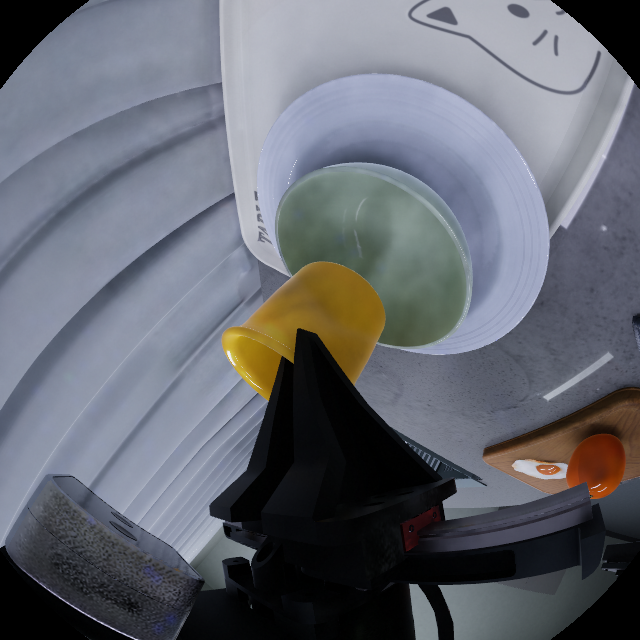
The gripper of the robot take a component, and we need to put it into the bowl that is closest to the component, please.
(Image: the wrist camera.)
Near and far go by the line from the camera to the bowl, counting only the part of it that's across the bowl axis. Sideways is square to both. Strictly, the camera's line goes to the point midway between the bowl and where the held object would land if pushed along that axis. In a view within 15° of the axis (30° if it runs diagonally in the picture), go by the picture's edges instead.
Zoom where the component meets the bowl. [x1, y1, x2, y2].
[290, 120, 600, 430]
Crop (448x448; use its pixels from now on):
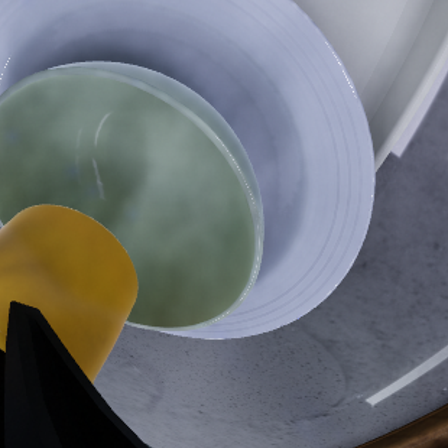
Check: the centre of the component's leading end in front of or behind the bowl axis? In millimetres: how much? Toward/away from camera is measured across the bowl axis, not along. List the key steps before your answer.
Leading end at (70, 265), bowl at (102, 222)
Gap along the axis ≈ 11.6 mm
Pushed straight in, it lands at (83, 250)
Its miss has a component of 33.3 px away from the viewer
Scale that way ≈ 1.38 px/mm
Offset = 33.3 / 1.38 = 24.1 mm
Answer: behind, 24.1 mm
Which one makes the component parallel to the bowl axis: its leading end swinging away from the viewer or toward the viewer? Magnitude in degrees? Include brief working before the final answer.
If it were straight, the component would be seen about 56° from end-on
It's seen about 50° from end-on
Its tail end leans 56 - 50 = 6° toward the viewer, so its leading end points away from the viewer
Answer: toward, 6 degrees
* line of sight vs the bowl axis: 49 degrees
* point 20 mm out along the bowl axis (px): (78, 251)
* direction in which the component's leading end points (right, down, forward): [0.51, -0.65, 0.57]
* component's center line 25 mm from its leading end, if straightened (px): (40, 303)
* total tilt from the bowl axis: 6 degrees
